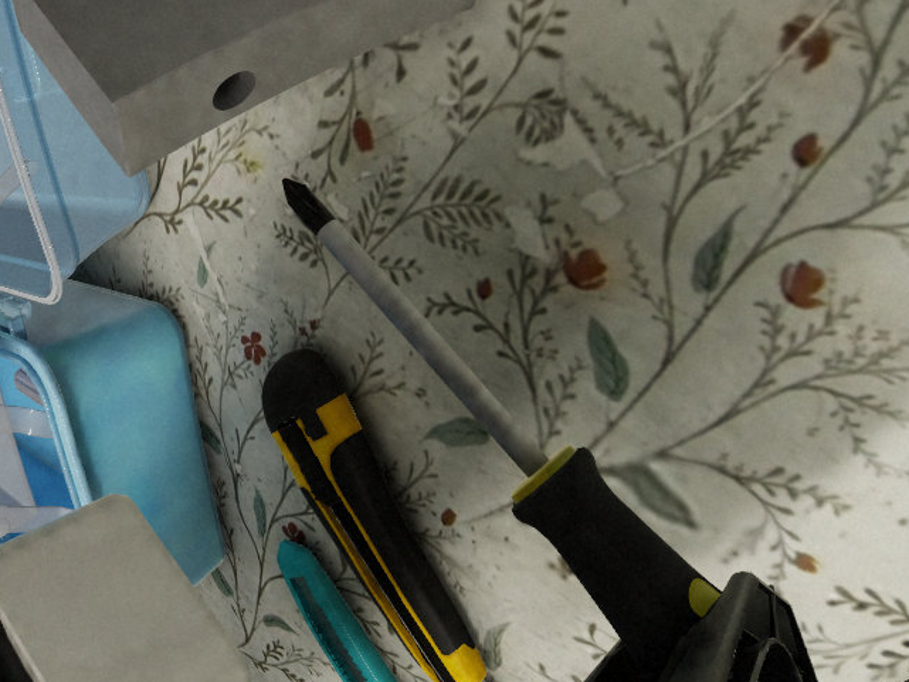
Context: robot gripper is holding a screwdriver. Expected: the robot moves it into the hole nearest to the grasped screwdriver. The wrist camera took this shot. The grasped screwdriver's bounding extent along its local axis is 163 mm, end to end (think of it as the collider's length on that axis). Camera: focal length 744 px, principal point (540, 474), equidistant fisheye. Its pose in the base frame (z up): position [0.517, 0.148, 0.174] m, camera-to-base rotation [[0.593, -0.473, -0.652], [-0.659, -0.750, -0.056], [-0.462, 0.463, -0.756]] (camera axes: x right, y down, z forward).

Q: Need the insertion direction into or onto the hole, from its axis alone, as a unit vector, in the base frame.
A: [0.00, 1.00, 0.00]

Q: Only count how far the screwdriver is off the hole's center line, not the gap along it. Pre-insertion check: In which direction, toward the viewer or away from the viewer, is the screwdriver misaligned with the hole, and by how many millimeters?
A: Away from the viewer, 2.0 mm

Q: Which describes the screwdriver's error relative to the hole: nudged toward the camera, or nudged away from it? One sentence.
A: It's nudged away from the camera.

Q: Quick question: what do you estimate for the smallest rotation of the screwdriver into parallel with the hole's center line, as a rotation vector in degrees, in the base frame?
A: [0, 0, 0]

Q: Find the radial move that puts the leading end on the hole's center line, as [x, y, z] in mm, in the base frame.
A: [4.7, 0.0, -1.3]

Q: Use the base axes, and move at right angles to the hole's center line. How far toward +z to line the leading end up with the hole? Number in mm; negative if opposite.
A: -1.3
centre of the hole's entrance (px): (234, 90)
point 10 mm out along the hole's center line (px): (260, 119)
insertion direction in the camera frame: [-0.66, -0.75, -0.06]
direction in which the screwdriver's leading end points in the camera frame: [-0.66, -0.75, -0.07]
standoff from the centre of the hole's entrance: 23.6 mm
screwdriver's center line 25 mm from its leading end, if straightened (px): (359, 265)
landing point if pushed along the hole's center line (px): (221, 108)
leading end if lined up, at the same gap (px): (298, 161)
